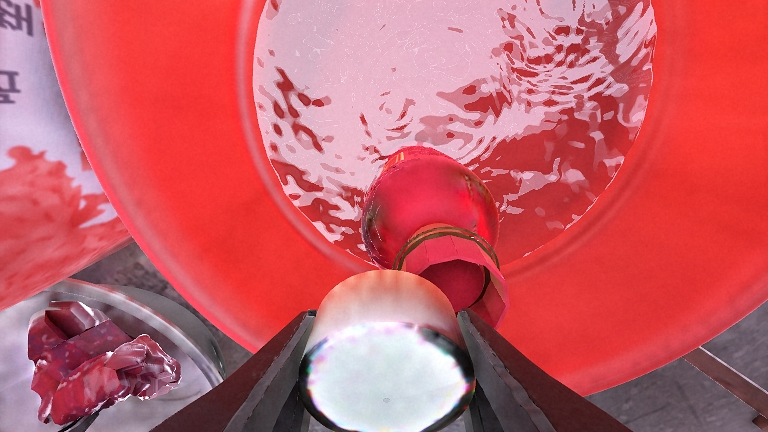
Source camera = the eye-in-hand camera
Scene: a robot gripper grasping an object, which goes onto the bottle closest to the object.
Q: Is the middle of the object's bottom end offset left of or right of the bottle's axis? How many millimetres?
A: left, 24.5 mm

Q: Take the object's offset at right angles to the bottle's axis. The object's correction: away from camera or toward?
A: Away from the camera.

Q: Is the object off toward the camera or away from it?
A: toward

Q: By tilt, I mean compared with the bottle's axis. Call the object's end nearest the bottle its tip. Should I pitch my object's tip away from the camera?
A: Yes.

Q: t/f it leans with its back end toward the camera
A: false
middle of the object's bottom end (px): (385, 326)
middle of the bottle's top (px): (454, 305)
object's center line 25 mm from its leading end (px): (385, 401)
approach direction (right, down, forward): [0.03, -0.33, 0.94]
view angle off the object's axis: 44.5 deg
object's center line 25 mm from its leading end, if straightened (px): (383, 396)
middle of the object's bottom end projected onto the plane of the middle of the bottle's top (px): (386, 303)
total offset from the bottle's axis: 24.8 mm
